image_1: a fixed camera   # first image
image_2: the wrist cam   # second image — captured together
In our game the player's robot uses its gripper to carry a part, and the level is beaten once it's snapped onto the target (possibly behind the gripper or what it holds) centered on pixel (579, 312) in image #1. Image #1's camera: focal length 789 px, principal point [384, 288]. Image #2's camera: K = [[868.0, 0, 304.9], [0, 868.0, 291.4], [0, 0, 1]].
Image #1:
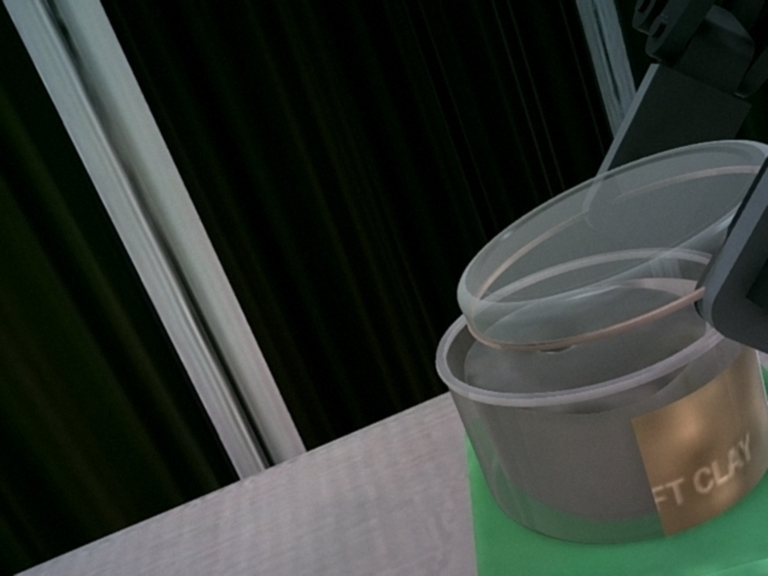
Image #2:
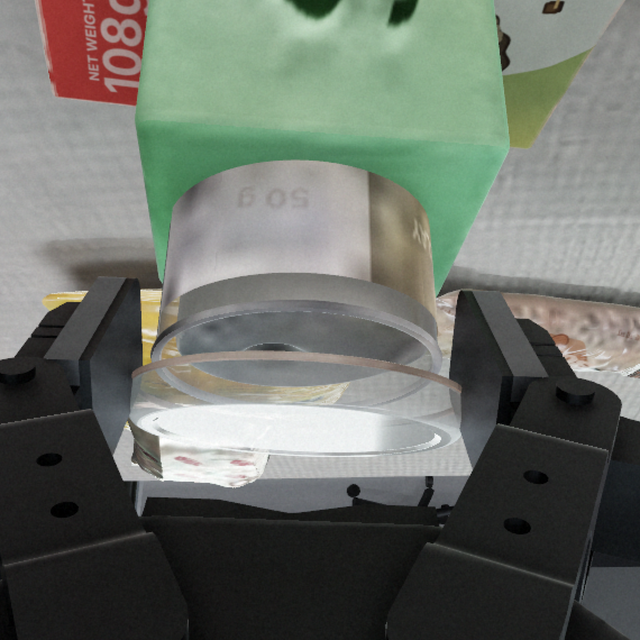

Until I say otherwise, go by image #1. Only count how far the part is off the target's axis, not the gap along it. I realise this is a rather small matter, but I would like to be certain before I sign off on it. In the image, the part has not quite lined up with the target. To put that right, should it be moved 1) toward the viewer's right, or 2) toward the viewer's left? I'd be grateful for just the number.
2

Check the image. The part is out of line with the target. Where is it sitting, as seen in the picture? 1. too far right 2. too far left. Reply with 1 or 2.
1

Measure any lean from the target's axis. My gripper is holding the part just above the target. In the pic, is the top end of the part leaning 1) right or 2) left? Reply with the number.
2

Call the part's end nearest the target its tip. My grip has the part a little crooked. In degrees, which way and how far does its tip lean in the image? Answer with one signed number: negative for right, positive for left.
-8.2°

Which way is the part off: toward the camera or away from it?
Away from the camera, 1.7 mm.

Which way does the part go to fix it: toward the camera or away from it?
Toward the camera, 1.7 mm.
